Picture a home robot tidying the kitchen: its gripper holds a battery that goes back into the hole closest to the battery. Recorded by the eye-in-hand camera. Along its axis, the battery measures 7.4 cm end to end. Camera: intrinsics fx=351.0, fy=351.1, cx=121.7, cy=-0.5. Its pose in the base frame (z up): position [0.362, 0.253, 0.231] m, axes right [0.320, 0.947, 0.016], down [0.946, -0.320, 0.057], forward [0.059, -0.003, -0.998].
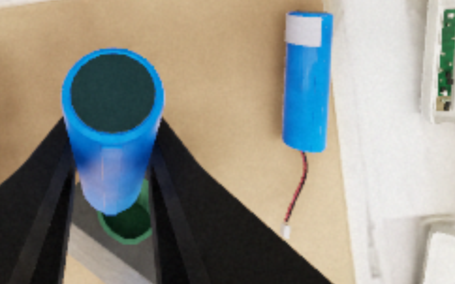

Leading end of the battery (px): (111, 180)
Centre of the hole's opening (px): (129, 206)
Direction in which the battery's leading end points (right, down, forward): [-0.03, 0.64, 0.76]
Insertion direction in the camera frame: [-0.03, 0.80, 0.59]
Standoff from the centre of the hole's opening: 26.7 mm
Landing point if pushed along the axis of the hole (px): (111, 212)
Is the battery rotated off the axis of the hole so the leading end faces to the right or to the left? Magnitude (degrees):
0.7° left
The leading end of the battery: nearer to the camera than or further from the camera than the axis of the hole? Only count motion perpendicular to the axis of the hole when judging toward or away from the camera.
Nearer
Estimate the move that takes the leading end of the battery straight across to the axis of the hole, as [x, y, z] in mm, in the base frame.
[1.3, 7.6, -2.0]
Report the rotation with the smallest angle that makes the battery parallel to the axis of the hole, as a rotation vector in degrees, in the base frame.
[-5, -13, 0]
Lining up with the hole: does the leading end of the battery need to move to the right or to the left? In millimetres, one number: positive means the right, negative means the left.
7.4
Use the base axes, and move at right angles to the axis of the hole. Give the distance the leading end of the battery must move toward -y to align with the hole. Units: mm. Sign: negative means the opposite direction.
-7.6
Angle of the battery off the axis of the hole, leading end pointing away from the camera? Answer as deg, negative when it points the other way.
13.3
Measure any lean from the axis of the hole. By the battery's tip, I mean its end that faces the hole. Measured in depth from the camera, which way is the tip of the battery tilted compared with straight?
Away from the camera
